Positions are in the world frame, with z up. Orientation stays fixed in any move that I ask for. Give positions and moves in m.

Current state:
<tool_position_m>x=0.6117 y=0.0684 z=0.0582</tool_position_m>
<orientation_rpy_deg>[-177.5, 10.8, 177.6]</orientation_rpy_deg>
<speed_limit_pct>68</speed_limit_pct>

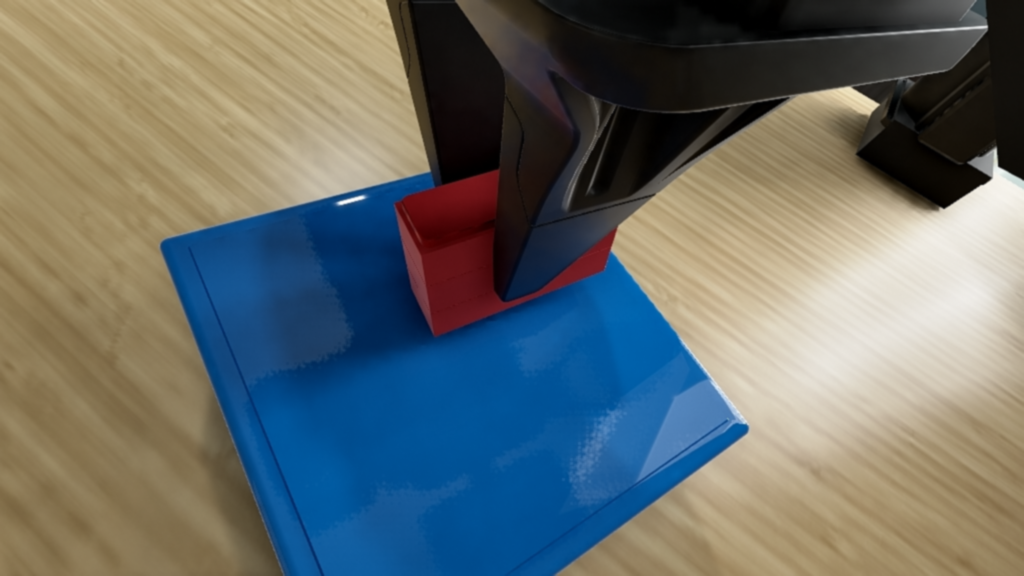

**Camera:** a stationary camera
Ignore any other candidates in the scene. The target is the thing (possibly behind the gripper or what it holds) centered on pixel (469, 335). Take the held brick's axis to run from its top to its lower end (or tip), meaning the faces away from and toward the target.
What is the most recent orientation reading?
[-177.5, 10.8, 177.6]
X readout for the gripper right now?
0.6117
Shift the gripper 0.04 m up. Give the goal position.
x=0.6117 y=0.0684 z=0.0982
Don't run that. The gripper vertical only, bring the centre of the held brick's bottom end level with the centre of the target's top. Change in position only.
x=0.0000 y=0.0000 z=-0.0053
